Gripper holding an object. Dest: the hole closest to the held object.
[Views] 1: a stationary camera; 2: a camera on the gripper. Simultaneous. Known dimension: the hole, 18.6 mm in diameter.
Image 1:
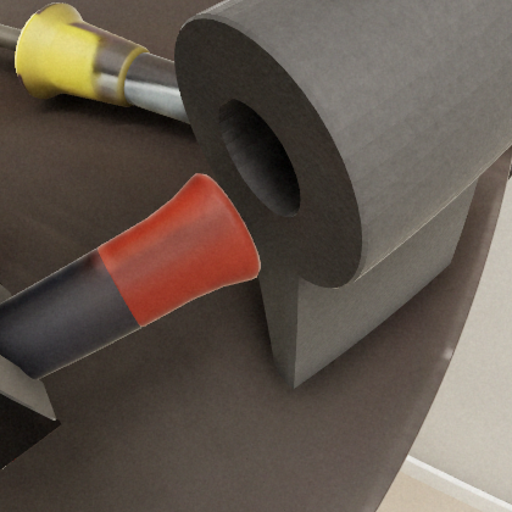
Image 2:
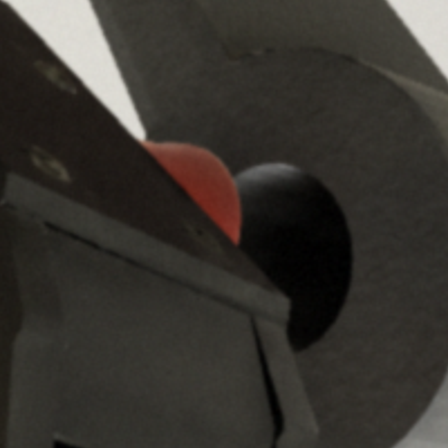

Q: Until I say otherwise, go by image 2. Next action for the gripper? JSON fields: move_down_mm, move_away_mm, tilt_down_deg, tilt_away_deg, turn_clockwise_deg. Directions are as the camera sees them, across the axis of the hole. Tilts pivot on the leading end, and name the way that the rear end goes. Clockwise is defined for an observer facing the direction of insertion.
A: {"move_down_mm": 0.7, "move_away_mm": -5.5, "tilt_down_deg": 5, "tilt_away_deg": 0, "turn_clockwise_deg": 0}
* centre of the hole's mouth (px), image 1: (257, 159)
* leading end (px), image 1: (230, 222)
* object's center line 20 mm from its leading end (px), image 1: (102, 296)
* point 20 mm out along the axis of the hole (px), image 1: (135, 233)
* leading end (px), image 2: (175, 227)
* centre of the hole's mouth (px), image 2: (269, 259)
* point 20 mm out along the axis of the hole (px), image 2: (132, 224)
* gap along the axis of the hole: 8 mm
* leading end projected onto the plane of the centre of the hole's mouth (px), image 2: (226, 240)
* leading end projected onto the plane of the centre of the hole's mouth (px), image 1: (275, 194)
